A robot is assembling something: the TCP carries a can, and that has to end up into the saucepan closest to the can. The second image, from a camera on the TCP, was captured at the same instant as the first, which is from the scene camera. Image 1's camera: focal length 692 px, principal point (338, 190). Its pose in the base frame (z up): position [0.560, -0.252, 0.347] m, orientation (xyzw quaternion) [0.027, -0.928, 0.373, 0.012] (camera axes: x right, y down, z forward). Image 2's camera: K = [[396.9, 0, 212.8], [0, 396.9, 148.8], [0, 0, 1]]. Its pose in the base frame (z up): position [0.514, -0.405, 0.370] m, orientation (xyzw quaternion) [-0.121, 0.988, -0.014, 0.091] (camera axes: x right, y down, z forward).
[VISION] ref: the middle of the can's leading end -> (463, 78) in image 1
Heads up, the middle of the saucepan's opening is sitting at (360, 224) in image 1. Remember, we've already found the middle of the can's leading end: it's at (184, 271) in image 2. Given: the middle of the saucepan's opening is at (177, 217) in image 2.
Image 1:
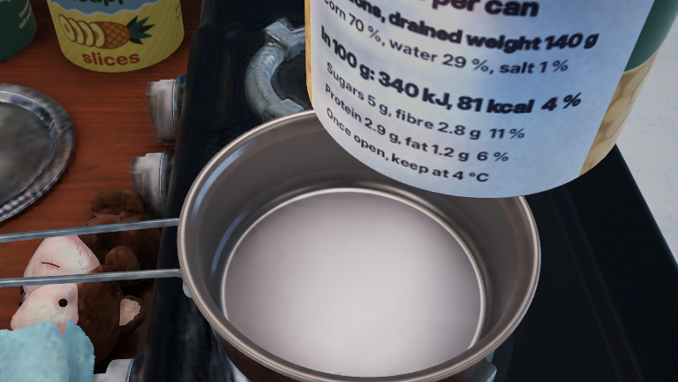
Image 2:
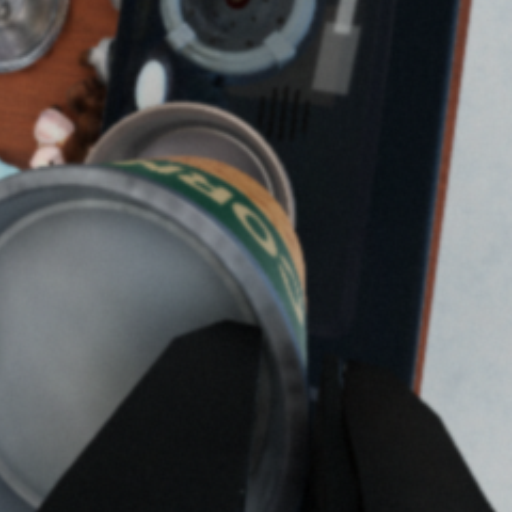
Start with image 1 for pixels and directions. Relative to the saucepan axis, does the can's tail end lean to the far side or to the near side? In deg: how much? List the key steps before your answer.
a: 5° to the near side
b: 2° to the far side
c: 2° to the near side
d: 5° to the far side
If it were straight, the can would be seen about 54° from end-on
It's seen about 49° from end-on
Its tail end leans 54 - 49 = 5° to the near side, so its leading end points to the far side
=> a

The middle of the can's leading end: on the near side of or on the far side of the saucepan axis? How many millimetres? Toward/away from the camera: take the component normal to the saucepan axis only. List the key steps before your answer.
Image 1: leading end at (463, 78), saucepan at (360, 224)
Image 2: leading end at (184, 271), saucepan at (177, 217)
Let g be the gap along the axis, d the offset away from image 1's camera, and s the offset to the right in image 1
s ≈ 18.6 mm
In image 1 it looks 32.8 mm out along the axis: 0.66 g + 0.75 d - 0.06 s = 32.8
In image 2 it looks 4.2 mm out along the axis: 0.29 g - 0.69 d - 0.66 s = 4.2
Solving: g = 53.1 mm, d = -1.5 mm
=> 1.5 mm to the near side
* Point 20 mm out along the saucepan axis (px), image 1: (366, 172)
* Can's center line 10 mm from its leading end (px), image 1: (471, 40)
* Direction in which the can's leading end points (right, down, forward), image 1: [-0.01, 0.63, 0.78]
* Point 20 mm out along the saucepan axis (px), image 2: (163, 223)
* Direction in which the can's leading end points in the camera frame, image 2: [0.22, -0.03, 0.98]
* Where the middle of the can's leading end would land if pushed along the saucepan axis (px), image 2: (216, 239)
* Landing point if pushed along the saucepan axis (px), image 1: (428, 241)
